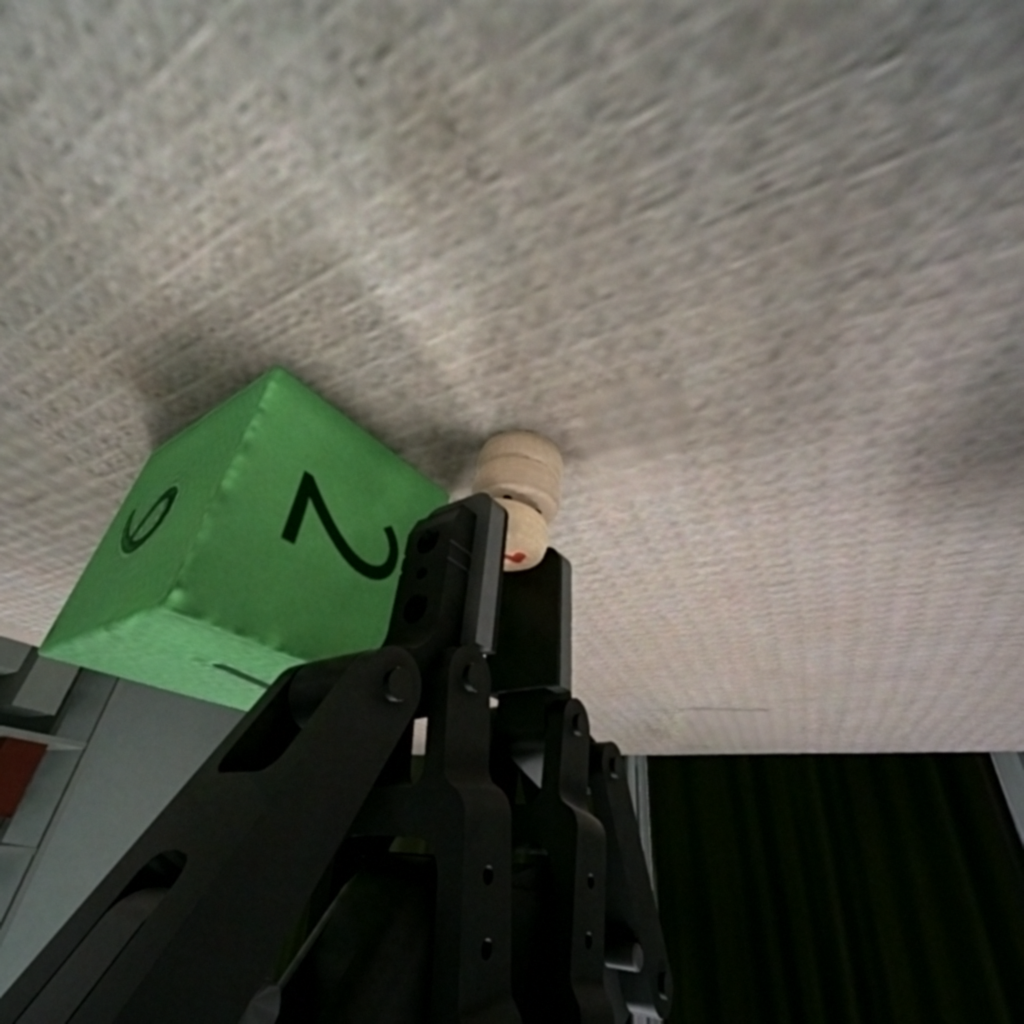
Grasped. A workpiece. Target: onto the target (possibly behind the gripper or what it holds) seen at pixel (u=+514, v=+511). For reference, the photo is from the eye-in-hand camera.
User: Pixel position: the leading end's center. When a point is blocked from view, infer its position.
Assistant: (503, 519)
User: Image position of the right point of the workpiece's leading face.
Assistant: (547, 525)
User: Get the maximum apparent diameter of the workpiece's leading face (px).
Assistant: 88 px
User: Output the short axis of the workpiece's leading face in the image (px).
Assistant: 43 px
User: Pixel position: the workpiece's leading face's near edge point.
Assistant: (505, 496)
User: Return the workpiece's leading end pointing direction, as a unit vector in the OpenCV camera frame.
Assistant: [0.13, -0.85, 0.50]
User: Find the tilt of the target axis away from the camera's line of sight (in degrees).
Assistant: 57 deg
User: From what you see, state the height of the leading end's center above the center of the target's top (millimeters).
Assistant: 3.0 mm
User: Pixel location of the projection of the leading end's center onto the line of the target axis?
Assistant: (513, 520)
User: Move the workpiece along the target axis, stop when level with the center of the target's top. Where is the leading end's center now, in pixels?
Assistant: (504, 510)
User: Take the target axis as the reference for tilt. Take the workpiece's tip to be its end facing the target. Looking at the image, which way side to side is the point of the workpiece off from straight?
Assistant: Right
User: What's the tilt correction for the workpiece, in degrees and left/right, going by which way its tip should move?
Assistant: 3° left
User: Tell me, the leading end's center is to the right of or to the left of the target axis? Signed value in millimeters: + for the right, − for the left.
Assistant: -2.8
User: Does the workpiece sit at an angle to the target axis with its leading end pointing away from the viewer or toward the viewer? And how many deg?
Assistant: toward, 3 deg
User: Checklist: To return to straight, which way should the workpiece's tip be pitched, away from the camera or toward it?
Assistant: The tip should be pitched 3° away from the camera.
